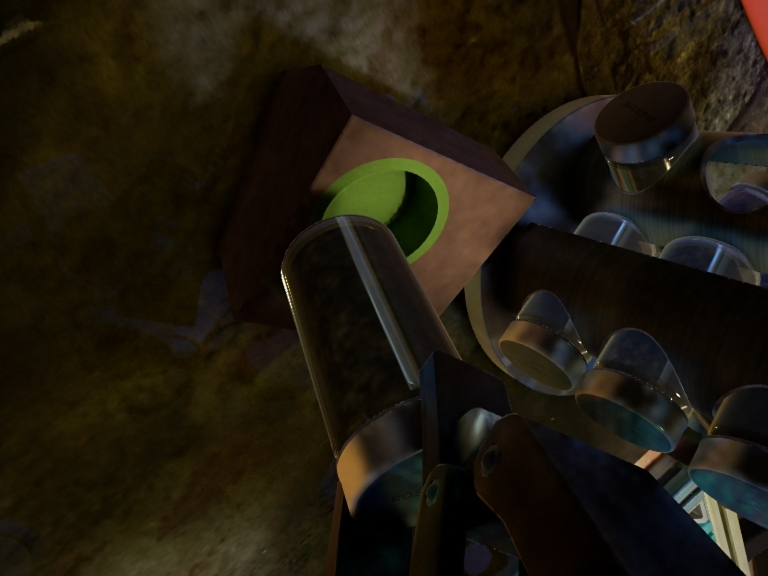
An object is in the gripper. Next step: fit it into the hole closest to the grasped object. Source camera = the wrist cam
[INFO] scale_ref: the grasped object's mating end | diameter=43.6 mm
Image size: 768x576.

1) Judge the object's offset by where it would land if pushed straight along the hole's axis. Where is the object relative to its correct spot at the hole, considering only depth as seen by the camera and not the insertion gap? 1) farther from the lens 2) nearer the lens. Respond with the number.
2
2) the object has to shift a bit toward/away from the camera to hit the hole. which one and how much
away, 9.3 mm
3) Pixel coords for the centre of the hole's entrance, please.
(380, 223)
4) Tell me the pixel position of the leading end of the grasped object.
(339, 259)
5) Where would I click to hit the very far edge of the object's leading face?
(357, 294)
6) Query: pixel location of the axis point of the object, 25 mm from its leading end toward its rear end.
(358, 306)
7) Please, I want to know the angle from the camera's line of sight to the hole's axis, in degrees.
42.7
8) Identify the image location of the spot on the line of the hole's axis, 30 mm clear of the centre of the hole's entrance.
(407, 273)
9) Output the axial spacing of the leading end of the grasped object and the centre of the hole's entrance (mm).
17.7
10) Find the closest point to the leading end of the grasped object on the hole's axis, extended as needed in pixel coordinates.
(395, 251)
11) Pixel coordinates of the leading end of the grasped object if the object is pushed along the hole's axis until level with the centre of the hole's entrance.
(326, 230)
